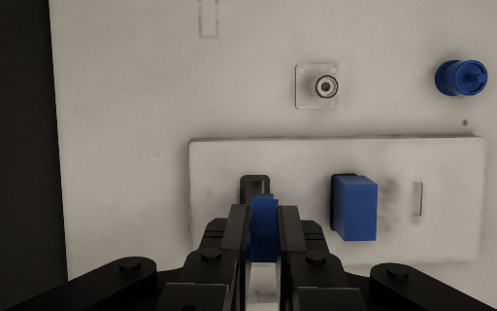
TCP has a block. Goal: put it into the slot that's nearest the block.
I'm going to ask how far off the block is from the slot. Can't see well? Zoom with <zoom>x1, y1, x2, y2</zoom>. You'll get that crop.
<zoom>190, 160, 310, 280</zoom>
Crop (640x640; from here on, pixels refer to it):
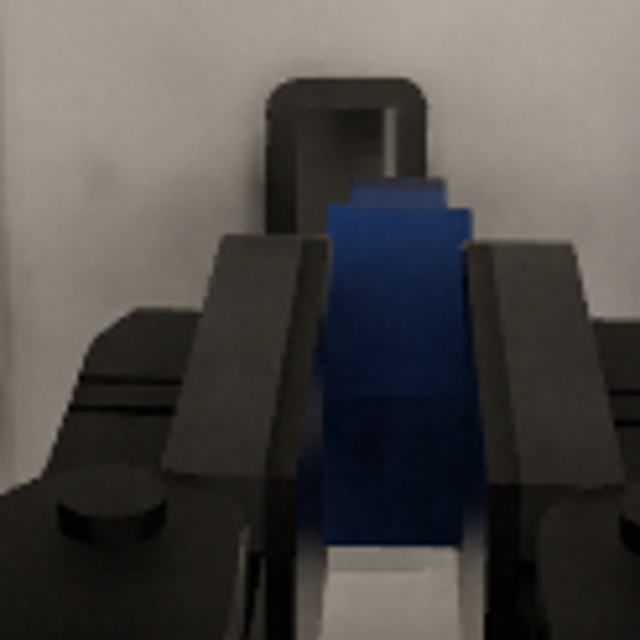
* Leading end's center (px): [396, 300]
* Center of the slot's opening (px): [347, 238]
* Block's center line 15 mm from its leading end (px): [395, 389]
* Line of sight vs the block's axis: 22 degrees
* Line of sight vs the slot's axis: 15 degrees
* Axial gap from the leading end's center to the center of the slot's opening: 9.6 mm
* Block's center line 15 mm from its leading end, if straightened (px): [419, 366]
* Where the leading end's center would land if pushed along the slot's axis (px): [383, 263]
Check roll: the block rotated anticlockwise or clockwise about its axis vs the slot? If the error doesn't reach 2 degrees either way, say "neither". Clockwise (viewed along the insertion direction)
neither
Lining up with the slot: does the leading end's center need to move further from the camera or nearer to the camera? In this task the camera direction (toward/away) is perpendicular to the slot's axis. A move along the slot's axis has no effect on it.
Nearer
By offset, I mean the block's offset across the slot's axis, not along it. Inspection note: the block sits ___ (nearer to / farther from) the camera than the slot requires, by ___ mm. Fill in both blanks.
Farther from, 2.6 mm
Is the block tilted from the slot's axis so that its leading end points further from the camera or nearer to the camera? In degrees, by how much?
4 degrees nearer
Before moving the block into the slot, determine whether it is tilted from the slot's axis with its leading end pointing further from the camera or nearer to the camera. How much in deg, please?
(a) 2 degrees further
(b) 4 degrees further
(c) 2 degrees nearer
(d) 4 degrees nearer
d
